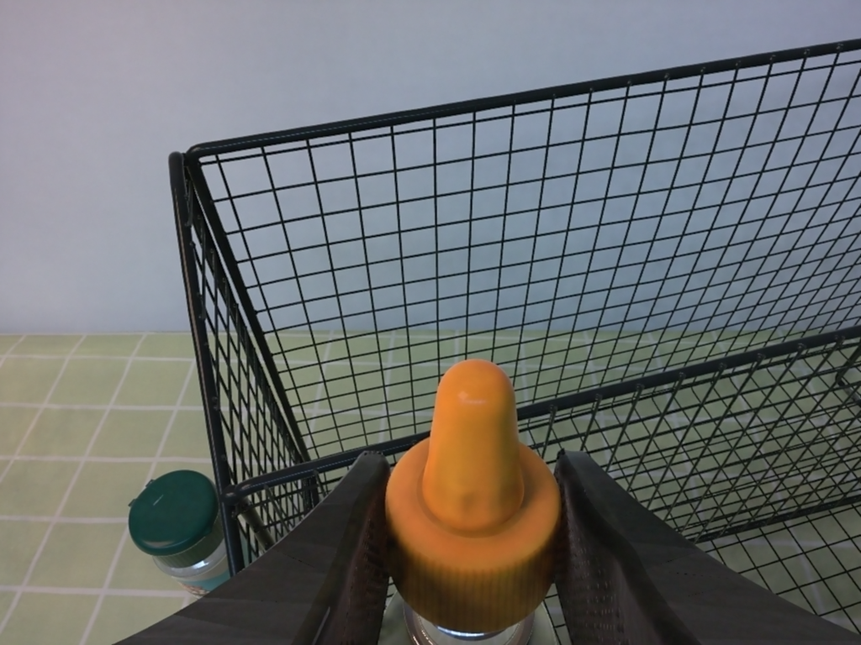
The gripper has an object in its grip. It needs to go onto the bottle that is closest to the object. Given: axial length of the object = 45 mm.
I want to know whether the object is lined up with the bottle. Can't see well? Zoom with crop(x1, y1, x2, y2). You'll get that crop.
crop(260, 175, 730, 645)
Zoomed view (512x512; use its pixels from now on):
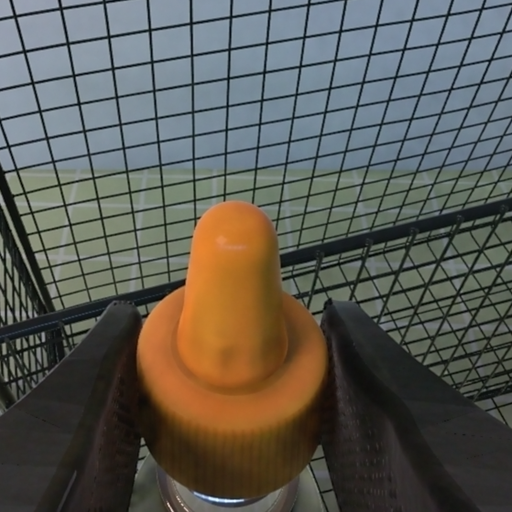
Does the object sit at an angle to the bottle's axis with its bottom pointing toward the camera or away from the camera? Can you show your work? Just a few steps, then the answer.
If it were straight, the object would be seen about 20° from end-on
It's seen about 33° from end-on
Its upper end leans 33 - 20 = 13° away from the camera, so its bottom points toward the camera
Answer: Toward
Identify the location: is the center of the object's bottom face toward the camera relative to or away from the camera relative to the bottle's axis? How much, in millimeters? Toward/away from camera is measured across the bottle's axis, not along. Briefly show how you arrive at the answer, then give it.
Bottom at [229, 410], bottle at [228, 459]
Gap along the axis ≈ 37.7 mm
Pushed straight on, it lands at [226, 472]
Its miss has a component of 13.3 px toward the camera
Scale that way ≈ 4.86 px/mm
Offset = 13.3 / 4.86 = 2.7 mm
Answer: 2.7 mm toward
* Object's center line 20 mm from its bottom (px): [232, 334]
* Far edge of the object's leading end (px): [234, 337]
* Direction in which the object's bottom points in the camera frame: [0.02, 0.82, 0.58]
